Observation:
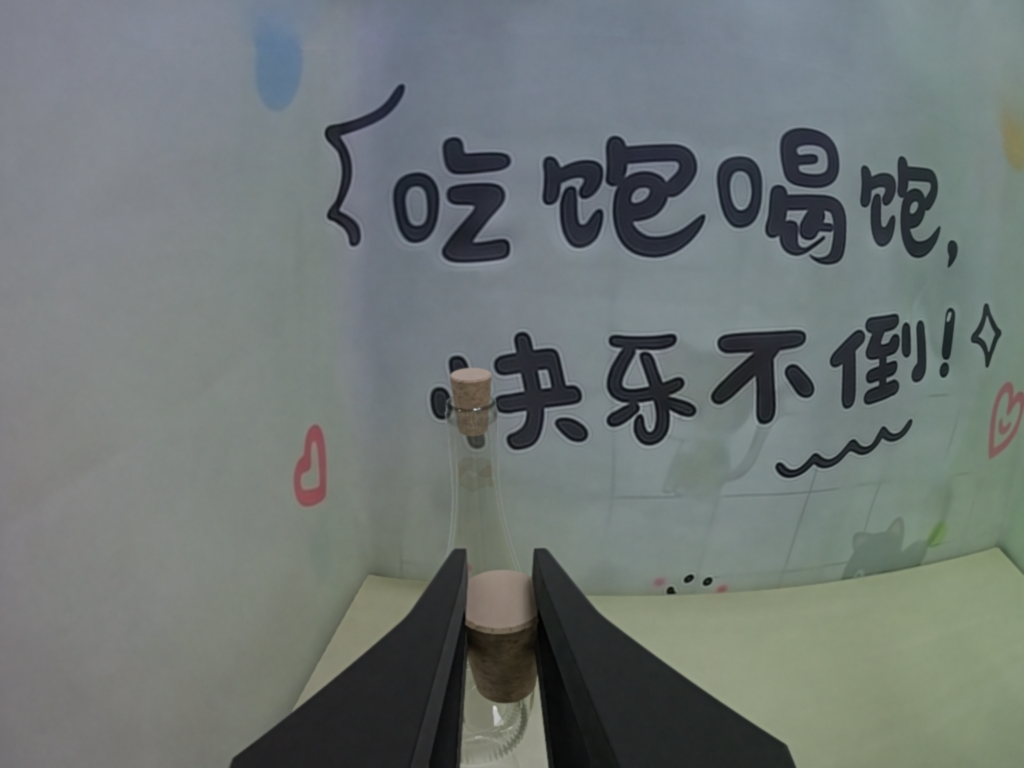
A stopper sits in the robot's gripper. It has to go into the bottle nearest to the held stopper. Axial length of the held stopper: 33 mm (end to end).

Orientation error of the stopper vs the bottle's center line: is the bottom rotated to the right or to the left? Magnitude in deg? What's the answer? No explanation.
0 deg

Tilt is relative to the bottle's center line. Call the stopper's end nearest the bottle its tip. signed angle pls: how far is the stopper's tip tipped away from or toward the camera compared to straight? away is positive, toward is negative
-4°

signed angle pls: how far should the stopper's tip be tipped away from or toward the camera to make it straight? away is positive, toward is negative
+4°

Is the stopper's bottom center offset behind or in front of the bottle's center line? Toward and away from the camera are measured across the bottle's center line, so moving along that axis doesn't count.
behind

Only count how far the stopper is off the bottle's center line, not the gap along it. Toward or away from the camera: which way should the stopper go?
Toward the camera

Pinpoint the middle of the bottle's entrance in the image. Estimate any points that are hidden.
(469, 698)

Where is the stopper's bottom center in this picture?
(505, 682)

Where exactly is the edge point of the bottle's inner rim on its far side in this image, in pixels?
(467, 667)

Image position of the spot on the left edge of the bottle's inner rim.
(428, 700)

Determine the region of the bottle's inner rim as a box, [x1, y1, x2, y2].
[428, 667, 509, 731]

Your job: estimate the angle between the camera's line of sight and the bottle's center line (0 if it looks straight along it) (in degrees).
32 deg

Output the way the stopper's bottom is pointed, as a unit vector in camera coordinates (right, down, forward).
[0.03, 0.96, 0.26]

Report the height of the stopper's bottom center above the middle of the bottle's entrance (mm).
1.4 mm

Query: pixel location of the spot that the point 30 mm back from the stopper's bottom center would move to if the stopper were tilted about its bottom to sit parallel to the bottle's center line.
(502, 613)

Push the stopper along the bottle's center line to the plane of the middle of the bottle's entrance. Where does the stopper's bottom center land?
(505, 684)
